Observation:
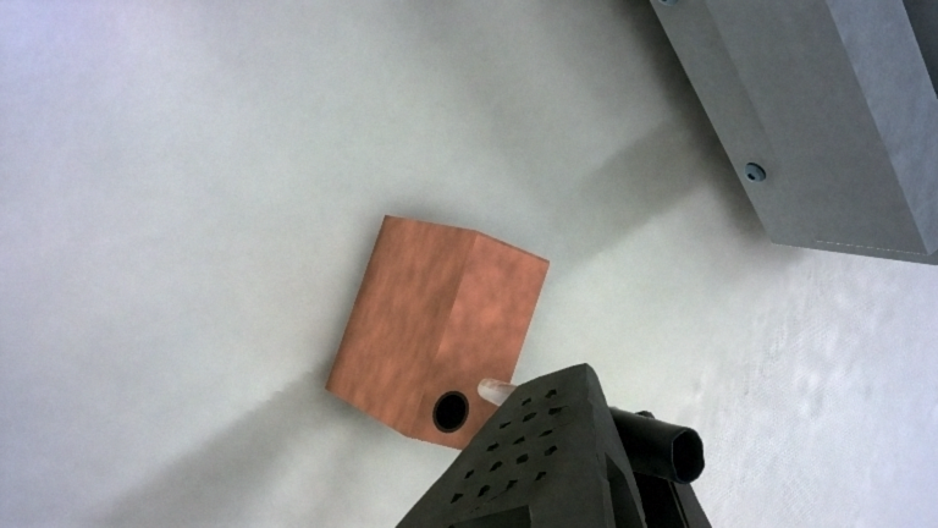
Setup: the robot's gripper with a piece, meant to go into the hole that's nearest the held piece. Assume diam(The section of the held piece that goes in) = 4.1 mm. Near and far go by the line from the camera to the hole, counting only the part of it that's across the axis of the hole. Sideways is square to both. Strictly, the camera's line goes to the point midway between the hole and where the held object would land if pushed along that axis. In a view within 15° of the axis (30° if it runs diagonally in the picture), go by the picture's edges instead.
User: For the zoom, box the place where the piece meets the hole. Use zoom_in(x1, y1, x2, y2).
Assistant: zoom_in(370, 300, 550, 480)
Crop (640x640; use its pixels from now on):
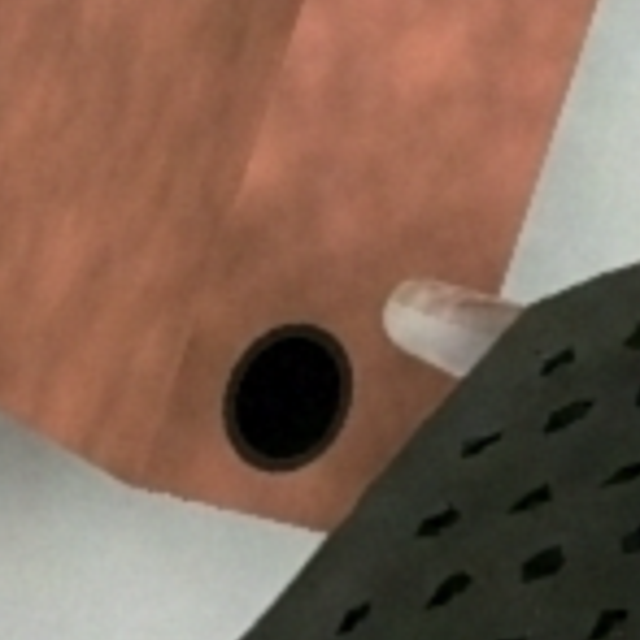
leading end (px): (405, 312)
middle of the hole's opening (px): (288, 398)
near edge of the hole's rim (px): (241, 377)
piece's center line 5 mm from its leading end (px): (470, 330)
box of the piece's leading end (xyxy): [374, 274, 436, 350]
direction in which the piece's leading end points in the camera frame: [-0.58, -0.06, 0.81]
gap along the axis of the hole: 10 mm
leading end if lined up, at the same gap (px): (397, 451)
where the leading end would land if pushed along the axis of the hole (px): (295, 265)

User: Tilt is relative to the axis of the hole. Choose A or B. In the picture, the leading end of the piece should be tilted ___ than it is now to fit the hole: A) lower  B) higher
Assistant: B

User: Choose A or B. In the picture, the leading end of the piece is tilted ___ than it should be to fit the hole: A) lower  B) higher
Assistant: A

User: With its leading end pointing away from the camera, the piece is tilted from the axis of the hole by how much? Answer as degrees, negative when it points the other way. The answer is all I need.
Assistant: -1

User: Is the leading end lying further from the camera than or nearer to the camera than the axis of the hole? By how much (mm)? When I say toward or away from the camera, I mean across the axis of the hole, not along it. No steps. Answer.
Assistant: 3 mm nearer

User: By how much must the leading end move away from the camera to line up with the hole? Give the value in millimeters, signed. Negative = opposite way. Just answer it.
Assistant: +3
